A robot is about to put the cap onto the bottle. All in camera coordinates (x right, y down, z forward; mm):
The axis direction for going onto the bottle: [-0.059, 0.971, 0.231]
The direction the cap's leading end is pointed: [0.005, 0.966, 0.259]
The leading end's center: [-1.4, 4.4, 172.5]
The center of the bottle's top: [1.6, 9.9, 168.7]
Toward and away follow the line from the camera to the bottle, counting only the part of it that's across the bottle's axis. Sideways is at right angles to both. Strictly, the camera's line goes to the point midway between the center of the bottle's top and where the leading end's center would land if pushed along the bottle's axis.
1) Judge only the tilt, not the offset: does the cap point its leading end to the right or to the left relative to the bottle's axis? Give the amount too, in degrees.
Right, 4 deg
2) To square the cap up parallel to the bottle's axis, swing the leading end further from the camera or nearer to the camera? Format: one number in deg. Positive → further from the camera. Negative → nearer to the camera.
-2
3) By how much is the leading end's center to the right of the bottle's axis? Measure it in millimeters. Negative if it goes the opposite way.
-3.3
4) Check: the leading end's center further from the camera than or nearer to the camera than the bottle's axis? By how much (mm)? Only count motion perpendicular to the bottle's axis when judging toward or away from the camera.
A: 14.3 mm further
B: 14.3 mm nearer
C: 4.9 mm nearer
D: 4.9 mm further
D
